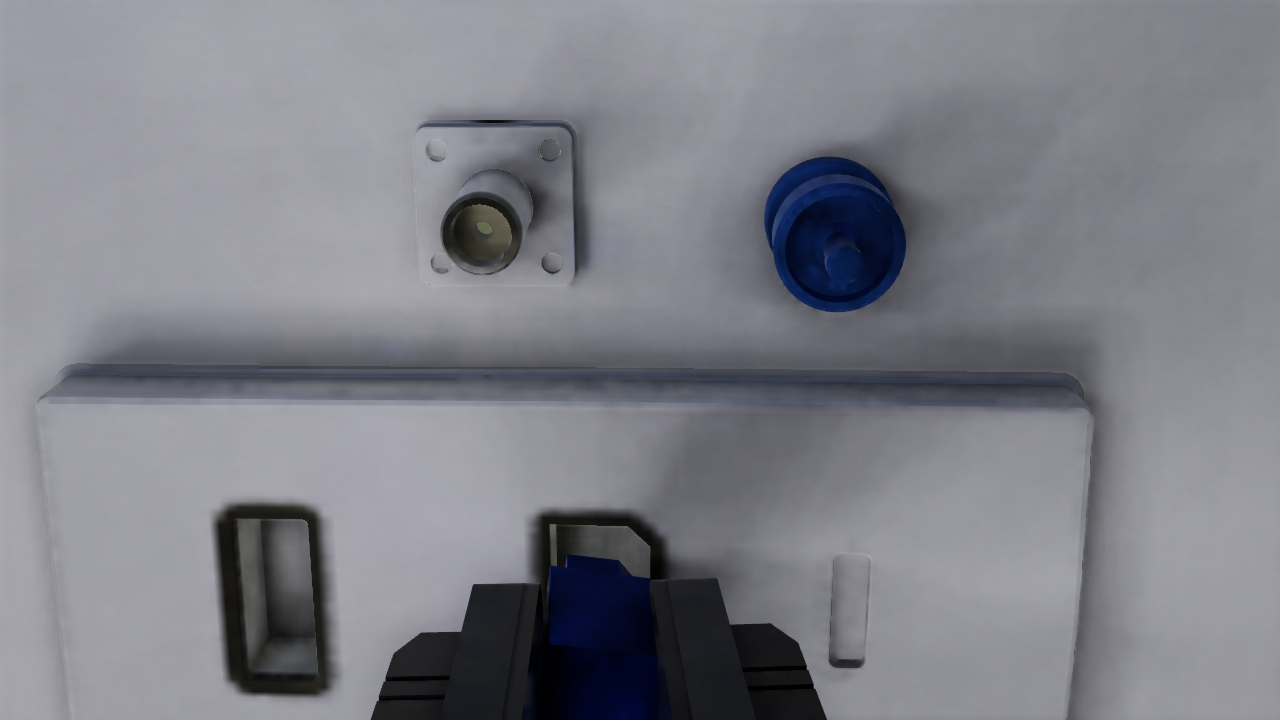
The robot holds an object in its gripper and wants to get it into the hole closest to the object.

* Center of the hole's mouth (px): [600, 606]
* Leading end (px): [592, 625]
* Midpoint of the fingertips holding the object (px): [598, 700]
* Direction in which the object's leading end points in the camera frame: [-0.05, -0.29, 0.95]
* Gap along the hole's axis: 3.7 mm
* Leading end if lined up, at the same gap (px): [598, 621]
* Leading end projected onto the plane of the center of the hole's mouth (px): [593, 610]
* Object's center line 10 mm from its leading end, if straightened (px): [587, 668]
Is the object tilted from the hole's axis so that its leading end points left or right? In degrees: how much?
4° left
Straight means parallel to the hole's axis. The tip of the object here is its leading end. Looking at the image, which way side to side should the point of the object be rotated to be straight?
Right
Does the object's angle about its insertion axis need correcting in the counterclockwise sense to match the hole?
Yes.
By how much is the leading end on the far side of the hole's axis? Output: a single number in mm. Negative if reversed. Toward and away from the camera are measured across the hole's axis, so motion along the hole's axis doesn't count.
0.6
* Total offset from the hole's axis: 0.9 mm
